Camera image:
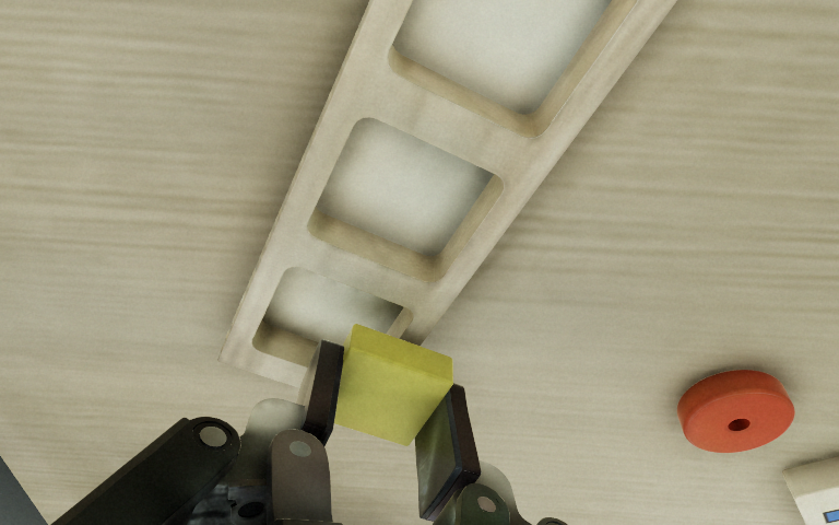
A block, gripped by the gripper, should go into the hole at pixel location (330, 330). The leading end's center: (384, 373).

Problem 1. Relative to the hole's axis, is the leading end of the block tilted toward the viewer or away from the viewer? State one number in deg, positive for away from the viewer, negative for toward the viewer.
+4
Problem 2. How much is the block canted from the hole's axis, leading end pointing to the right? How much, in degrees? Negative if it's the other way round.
+1
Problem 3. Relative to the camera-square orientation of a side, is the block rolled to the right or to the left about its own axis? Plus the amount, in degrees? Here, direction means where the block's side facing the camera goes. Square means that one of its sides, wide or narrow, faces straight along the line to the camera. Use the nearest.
18° right
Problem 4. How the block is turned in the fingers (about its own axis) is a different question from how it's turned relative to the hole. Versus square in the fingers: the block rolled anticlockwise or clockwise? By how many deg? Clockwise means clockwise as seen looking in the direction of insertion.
0°
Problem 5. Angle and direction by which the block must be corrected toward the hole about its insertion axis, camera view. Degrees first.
2° clockwise
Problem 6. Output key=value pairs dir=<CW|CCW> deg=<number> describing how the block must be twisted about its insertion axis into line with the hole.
dir=CW deg=2
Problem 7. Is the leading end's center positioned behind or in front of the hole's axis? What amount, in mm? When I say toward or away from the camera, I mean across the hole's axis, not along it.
8 mm behind
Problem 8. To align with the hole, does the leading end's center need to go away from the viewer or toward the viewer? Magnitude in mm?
8 mm toward
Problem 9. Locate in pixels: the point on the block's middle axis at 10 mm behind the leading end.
(381, 399)
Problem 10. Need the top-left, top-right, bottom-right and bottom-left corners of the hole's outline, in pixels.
(288, 263), (418, 312), (365, 387), (248, 347)
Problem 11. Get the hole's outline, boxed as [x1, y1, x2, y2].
[248, 263, 418, 387]
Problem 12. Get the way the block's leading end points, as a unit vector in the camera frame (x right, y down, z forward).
[0.03, -0.58, 0.81]
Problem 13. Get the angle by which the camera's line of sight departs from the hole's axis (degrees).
47
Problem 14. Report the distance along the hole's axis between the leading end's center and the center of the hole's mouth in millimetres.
8 mm
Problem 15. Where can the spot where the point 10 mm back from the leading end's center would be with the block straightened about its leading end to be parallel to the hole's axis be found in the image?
(381, 400)
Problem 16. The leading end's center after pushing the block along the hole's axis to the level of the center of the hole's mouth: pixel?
(386, 355)
